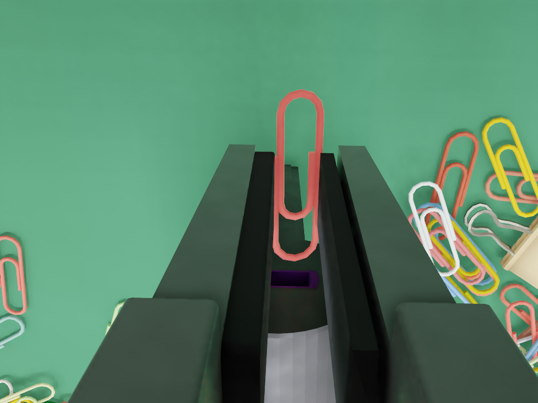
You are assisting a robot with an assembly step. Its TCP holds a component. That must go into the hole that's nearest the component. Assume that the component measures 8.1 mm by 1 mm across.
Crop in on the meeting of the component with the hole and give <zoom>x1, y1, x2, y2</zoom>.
<zoom>170, 80, 430, 340</zoom>
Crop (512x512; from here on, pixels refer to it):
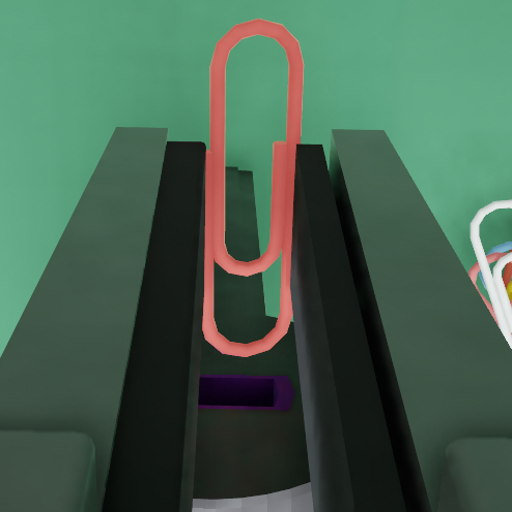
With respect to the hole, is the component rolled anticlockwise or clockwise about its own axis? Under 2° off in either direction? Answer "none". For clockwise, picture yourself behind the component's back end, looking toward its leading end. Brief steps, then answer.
Across its leading end, its midline runs from x=211, y=360 to x=280, y=354
Matched to the hole, that would run from x=210, y=356 to x=281, y=358
So it's rolled about 15° anticlockwise
=> anticlockwise
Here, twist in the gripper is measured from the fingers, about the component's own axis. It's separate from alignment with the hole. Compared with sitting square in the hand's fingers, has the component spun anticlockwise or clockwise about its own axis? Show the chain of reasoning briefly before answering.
Across its leading end, its midline runs from x=211, y=360 to x=280, y=354
Square in the fingers, that would run from x=210, y=356 to x=281, y=357
So it's rolled about 14° anticlockwise
=> anticlockwise
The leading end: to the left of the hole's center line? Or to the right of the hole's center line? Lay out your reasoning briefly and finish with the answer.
Leading end at x=246, y=357, hole at x=211, y=391
Gap along the axis ≈ 3.4 mm
Pushed straight in, it lands at x=245, y=391
Its miss has a component of 34.2 px to the right
Scale that way ≈ 11.9 px/mm
Offset = 34.2 / 11.9 = 2.9 mm
=> right
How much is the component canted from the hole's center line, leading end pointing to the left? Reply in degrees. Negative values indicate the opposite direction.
1
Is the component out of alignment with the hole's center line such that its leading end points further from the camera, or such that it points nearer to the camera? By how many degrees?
nearer, 6°
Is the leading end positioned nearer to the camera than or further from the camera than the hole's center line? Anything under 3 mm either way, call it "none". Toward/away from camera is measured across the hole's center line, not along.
none
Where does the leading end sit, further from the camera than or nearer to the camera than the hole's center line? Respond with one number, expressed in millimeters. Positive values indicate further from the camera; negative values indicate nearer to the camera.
-0.1
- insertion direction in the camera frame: [0.01, 0.91, 0.41]
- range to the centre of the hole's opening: 8.8 cm
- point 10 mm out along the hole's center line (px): x=210, y=285
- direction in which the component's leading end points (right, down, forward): [0.00, 0.95, 0.32]
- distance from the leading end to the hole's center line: 2.9 mm
